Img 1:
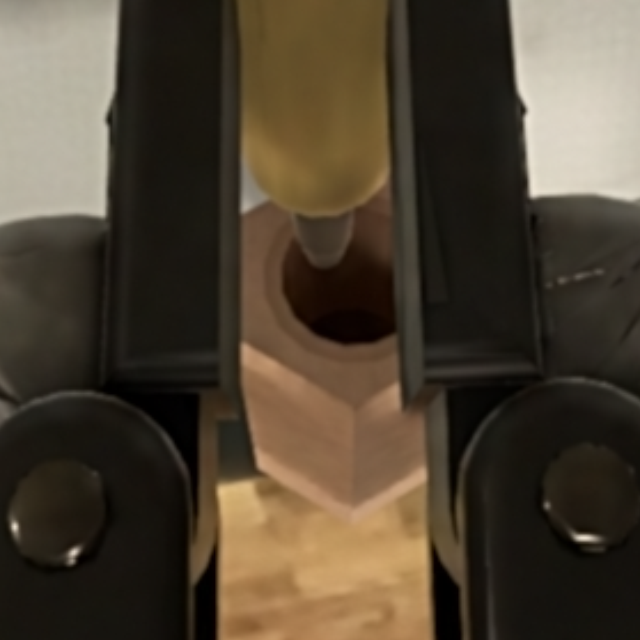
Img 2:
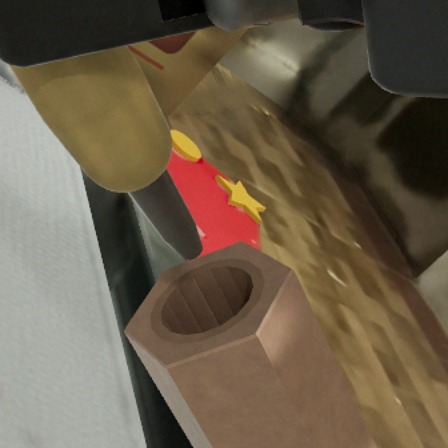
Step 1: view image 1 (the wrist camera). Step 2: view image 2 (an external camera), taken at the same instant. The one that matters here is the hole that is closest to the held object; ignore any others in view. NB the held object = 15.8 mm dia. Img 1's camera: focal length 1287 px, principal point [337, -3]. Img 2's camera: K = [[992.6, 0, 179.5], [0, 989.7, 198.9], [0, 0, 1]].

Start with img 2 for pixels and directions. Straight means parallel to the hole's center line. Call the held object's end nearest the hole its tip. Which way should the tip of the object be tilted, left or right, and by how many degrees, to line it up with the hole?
Left, 4.1 degrees
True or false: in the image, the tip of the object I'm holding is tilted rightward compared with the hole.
True
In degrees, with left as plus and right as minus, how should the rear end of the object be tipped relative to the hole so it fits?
-4.1°
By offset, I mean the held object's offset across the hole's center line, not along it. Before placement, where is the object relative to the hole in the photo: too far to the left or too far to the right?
It's too far to the right.
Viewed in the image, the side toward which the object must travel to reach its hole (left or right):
Left
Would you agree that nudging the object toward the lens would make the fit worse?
Yes
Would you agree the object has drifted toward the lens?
Yes
